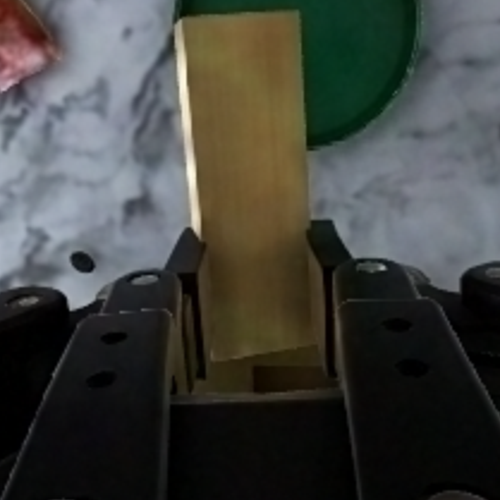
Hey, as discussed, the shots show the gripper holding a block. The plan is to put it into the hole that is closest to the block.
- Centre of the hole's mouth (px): (297, 387)
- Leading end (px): (257, 339)
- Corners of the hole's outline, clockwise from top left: (250, 365), (344, 366), (349, 412), (246, 409)
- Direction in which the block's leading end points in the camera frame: [0.08, 0.98, 0.19]
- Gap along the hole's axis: 23.4 mm
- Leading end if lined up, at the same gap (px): (293, 318)
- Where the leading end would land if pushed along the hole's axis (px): (264, 409)
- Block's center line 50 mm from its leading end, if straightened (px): (240, 149)

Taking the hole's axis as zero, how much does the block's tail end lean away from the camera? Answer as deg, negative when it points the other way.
14.3

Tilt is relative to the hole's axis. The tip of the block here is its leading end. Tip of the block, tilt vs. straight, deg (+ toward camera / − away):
14.3°

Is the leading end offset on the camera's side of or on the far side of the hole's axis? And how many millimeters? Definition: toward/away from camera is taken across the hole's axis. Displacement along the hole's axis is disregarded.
Camera's side, 7.1 mm

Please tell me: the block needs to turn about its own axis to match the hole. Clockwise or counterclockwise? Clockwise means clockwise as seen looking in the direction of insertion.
Clockwise

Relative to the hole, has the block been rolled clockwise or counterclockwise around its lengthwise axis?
Counterclockwise

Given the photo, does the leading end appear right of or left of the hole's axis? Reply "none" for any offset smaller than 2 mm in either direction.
Left

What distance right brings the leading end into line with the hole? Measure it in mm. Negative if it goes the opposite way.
9.1

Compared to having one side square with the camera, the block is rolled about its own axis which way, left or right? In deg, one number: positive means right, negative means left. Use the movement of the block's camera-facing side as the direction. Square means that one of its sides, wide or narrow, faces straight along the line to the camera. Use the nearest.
12.9
